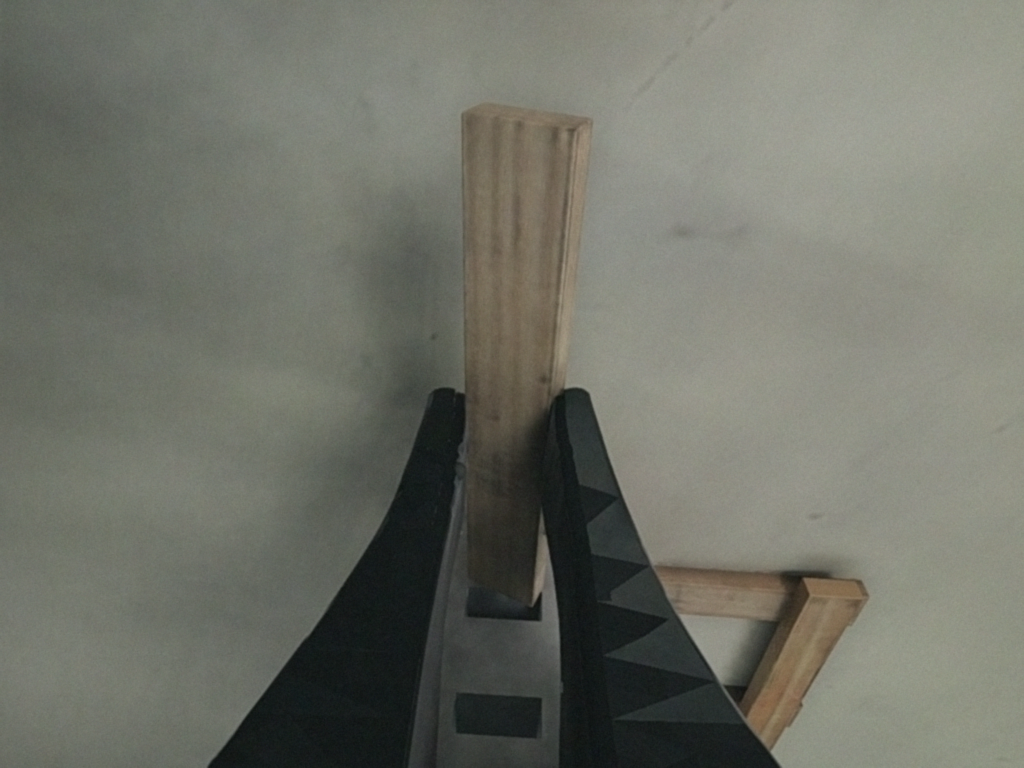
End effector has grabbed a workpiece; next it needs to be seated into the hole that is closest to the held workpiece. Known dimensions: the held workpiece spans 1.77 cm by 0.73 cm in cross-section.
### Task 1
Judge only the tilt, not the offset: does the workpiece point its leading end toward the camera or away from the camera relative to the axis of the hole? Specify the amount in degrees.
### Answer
Away, 1°
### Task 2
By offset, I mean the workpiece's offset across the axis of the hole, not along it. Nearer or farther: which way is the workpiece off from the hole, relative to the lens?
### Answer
Farther
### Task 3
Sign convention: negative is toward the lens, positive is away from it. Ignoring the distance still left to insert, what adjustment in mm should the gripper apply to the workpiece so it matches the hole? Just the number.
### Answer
-1.6
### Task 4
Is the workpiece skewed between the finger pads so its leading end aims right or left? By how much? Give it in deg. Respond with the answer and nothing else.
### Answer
0°
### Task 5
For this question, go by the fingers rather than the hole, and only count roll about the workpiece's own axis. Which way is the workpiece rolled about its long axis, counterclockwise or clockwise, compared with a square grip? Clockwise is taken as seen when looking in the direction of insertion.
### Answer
Clockwise
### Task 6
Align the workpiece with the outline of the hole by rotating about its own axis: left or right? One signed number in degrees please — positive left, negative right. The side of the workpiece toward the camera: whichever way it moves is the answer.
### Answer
-23
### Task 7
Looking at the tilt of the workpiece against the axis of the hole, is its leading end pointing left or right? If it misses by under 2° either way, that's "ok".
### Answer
ok
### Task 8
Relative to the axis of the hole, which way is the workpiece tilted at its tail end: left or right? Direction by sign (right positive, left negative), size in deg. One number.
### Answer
-1
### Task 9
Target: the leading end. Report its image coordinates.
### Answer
(505, 582)
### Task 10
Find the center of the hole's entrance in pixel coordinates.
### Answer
(504, 603)
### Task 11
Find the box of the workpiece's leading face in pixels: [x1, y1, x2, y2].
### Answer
[466, 558, 544, 608]
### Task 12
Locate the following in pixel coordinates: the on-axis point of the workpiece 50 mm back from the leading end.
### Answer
(512, 429)
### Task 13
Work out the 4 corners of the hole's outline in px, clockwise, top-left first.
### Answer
(467, 586), (542, 591), (542, 621), (464, 616)
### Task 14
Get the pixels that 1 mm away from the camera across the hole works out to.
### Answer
3.5
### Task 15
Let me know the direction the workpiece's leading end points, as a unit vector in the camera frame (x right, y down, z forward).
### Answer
[-0.04, 0.80, 0.60]
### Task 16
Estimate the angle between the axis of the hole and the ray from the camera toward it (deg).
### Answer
35°
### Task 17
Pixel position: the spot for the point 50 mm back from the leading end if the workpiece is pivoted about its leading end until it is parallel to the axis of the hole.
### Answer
(515, 425)
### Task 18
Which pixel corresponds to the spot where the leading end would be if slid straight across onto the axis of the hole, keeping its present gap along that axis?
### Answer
(505, 587)
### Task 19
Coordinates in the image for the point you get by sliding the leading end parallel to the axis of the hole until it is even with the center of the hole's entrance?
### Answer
(504, 598)
